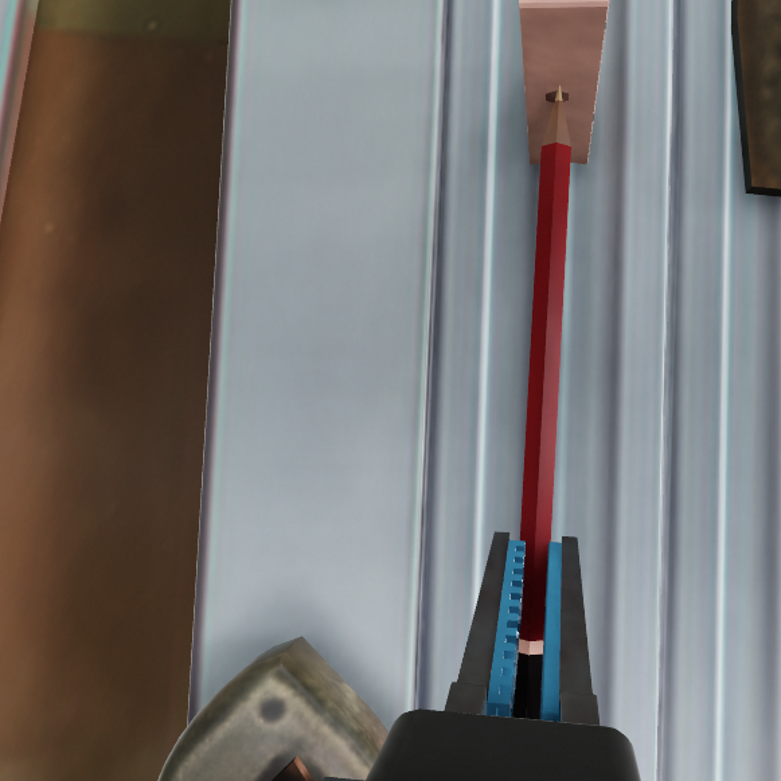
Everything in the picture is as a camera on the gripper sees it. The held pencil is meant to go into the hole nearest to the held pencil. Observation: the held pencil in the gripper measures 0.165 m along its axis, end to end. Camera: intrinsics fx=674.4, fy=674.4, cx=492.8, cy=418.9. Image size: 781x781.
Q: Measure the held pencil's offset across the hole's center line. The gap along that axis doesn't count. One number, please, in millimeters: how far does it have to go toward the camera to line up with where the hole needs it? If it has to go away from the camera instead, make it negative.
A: -7 mm
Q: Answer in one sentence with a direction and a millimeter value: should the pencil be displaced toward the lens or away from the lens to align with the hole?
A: It should be displaced 7 mm away from the lens.
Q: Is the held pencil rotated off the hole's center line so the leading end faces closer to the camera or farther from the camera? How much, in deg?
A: 1° farther
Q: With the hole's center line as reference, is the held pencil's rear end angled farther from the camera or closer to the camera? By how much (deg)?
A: 1° closer
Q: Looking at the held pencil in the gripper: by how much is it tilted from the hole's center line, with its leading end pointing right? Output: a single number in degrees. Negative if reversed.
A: 1
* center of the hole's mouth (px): (557, 97)
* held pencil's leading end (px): (559, 86)
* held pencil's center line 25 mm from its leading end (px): (554, 186)
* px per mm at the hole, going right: 3.9
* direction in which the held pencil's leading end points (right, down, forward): [0.06, -1.00, 0.06]
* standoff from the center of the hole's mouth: 1 mm
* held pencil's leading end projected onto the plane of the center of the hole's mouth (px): (559, 81)
